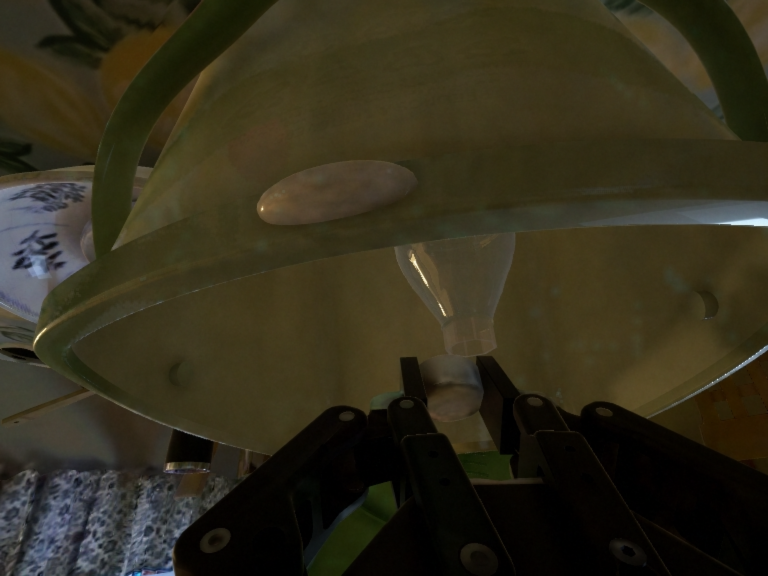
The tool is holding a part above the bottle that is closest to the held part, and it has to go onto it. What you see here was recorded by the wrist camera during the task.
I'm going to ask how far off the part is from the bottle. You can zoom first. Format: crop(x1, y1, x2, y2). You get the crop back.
crop(370, 250, 550, 430)
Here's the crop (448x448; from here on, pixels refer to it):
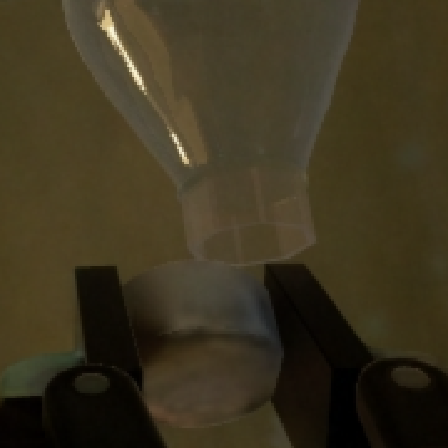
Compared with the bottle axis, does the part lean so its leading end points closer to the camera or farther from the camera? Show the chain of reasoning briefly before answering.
If it were straight, the part would be seen about 74° from end-on
It's seen about 53° from end-on
Its tail end leans 74 - 53 = 21° closer to the camera, so its leading end points farther from the camera
Answer: Farther
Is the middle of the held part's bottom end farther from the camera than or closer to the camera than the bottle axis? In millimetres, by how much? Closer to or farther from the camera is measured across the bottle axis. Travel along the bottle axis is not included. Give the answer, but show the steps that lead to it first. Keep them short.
Leading end at x=188, y=310, bottle at x=251, y=245
Gap along the axis ≈ 12.1 mm
Pushed straight on, it lands at x=179, y=243
Its miss has a component of 9.7 px closer to the camera
Scale that way ≈ 1.95 px/mm
Offset = 9.7 / 1.95 = 5.0 mm
Answer: Closer, 5.0 mm
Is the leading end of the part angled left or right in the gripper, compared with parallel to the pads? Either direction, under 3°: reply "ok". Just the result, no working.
ok
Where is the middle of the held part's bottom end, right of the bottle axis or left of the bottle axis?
Left
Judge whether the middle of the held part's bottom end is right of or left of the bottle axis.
Left
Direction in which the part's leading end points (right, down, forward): [-0.02, -0.64, 0.77]
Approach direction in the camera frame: [-0.05, -0.87, 0.49]
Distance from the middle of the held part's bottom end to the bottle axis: 13.4 mm
